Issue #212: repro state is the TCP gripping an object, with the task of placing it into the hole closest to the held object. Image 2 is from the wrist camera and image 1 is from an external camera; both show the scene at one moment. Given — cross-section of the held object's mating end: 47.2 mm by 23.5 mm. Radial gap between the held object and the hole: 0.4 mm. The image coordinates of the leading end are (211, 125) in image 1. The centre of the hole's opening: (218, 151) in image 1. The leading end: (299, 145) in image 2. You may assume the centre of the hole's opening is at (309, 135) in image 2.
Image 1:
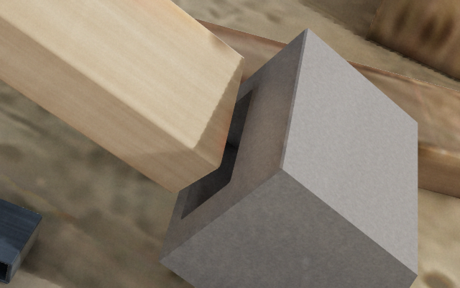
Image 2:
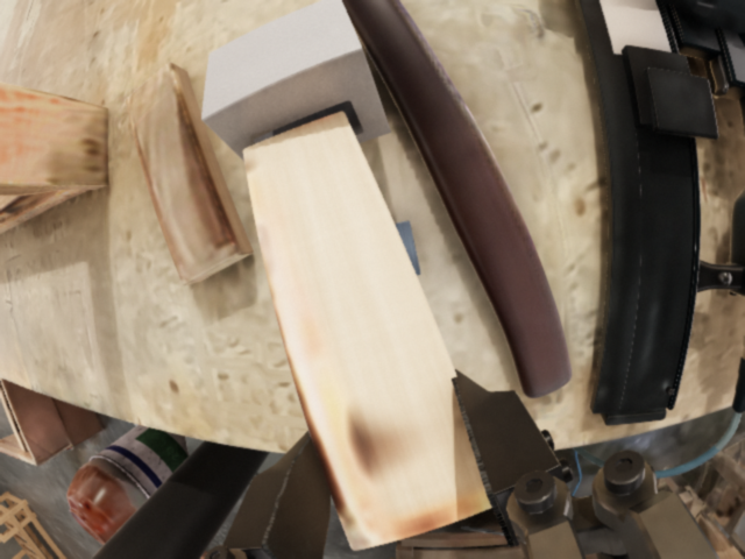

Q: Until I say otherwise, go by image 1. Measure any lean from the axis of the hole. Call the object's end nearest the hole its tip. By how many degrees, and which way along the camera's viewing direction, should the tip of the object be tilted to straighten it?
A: 7° toward the camera
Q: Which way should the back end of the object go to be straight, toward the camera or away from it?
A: Away from the camera, by 7°.
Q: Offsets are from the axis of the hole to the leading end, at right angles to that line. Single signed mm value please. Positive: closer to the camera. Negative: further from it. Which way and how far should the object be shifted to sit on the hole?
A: 2
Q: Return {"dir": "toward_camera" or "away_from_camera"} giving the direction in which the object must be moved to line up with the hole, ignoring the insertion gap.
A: {"dir": "toward_camera"}
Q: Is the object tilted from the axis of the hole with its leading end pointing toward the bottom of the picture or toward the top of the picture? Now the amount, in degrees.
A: Up, 2°
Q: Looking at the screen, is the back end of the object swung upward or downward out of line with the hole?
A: downward
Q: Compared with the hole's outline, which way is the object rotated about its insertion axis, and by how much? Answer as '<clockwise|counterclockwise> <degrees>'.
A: clockwise 8
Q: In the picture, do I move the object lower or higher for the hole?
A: Move it lower in the picture.
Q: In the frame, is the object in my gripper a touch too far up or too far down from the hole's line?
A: up
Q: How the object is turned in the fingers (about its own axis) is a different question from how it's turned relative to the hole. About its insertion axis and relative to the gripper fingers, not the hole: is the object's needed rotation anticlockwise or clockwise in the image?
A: anticlockwise
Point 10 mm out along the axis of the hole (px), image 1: (194, 133)
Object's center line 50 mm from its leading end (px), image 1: (86, 35)
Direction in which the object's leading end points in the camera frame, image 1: [0.74, 0.53, 0.42]
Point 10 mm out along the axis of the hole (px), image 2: (312, 150)
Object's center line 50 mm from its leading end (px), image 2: (327, 234)
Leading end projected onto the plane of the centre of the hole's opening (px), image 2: (297, 135)
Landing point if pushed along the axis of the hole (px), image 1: (226, 137)
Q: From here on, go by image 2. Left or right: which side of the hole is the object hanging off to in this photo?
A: left
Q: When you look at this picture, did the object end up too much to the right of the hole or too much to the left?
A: left
